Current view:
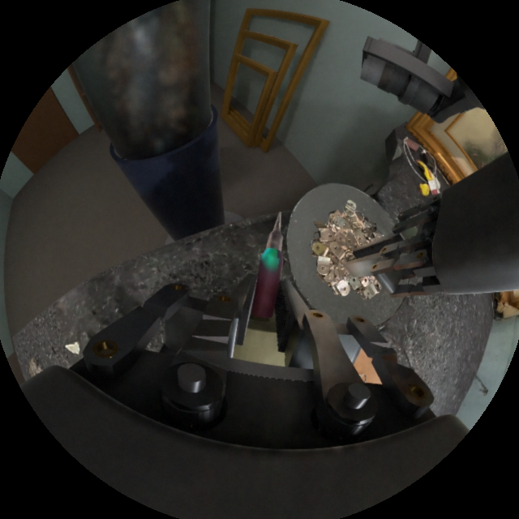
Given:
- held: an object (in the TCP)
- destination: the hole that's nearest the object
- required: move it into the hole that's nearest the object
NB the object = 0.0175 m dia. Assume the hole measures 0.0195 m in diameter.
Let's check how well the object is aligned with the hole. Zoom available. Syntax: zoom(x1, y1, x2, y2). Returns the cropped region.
zoom(210, 230, 350, 370)
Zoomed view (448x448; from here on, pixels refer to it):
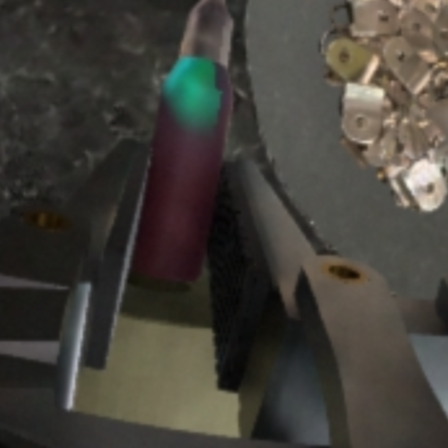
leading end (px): [164, 274]
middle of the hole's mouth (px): [153, 281]
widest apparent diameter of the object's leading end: 73 px
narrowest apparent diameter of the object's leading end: 9 px
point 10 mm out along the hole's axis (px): [160, 243]
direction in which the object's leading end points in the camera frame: [-0.18, 0.97, -0.18]
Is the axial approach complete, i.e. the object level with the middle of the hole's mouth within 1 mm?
no
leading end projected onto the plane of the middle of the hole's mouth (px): [160, 293]
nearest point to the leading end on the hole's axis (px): [156, 263]
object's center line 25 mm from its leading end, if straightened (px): [184, 170]
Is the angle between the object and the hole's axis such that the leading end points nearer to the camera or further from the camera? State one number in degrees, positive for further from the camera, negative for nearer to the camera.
-6
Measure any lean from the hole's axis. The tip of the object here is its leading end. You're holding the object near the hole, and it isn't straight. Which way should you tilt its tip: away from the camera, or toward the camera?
away
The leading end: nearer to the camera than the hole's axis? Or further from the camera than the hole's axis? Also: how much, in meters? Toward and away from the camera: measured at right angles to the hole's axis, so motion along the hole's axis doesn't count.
Hard to tell from this view: probably between 0.0170 m nearer and 0.0050 m nearer. A closer look or another angle would help.
